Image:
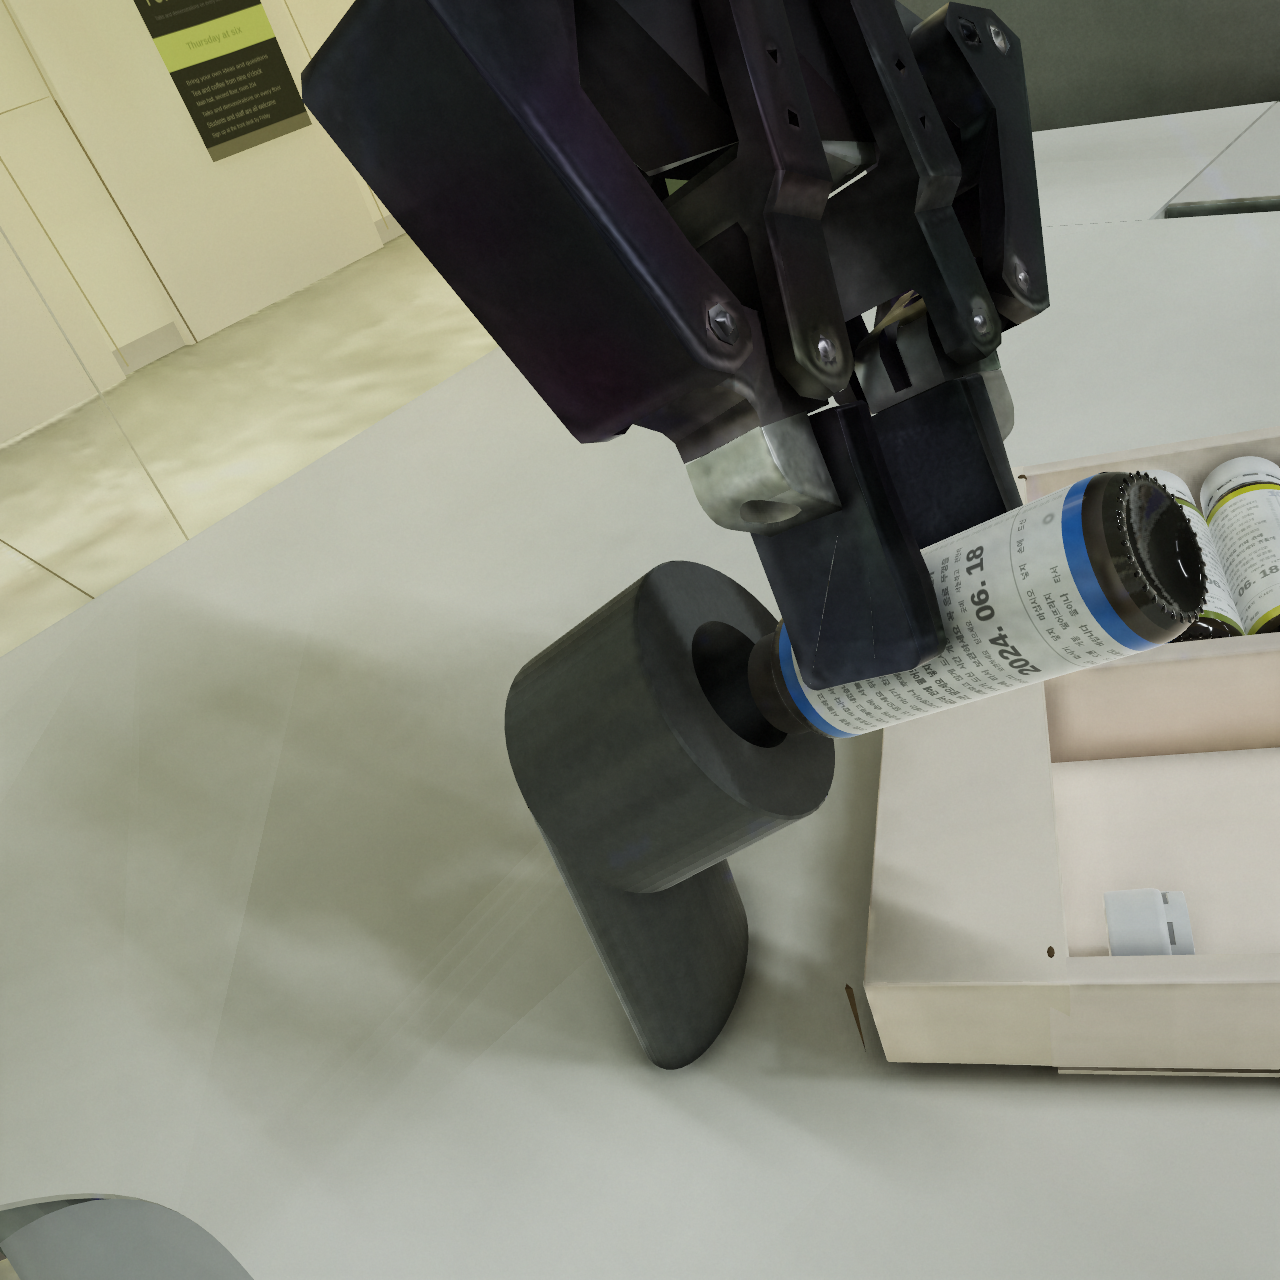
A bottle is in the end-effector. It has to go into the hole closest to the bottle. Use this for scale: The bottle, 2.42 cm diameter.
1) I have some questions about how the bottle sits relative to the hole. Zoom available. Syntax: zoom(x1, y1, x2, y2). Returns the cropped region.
zoom(550, 230, 1280, 960)
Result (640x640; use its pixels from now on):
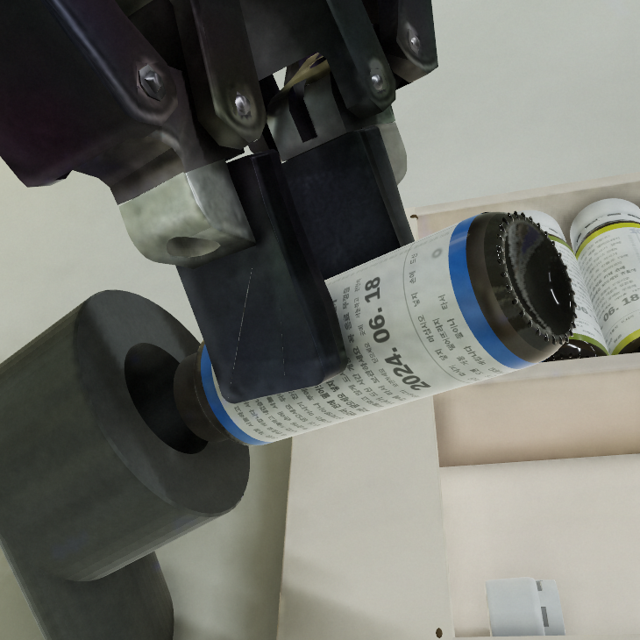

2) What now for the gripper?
Swing the bottle's back end 8.2 degrees toward the top of the picture and 14.8 degrees to the far side, pivoting on its leading end. Shift the bottle 4.1 mm toward the top of the picture. Then push it straight in.

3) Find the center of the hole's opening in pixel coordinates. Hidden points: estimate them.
(168, 397)

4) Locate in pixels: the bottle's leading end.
(207, 397)

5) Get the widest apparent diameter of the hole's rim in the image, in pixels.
125

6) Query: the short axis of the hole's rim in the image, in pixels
64

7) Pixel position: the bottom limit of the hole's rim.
(201, 450)

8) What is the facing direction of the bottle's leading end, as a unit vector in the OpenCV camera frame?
[-0.60, 0.28, 0.75]

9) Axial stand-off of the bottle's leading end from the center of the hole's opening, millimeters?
7.5 mm

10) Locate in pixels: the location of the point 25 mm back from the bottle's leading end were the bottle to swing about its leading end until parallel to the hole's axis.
(309, 335)

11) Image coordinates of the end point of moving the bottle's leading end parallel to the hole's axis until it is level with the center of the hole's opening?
(179, 414)
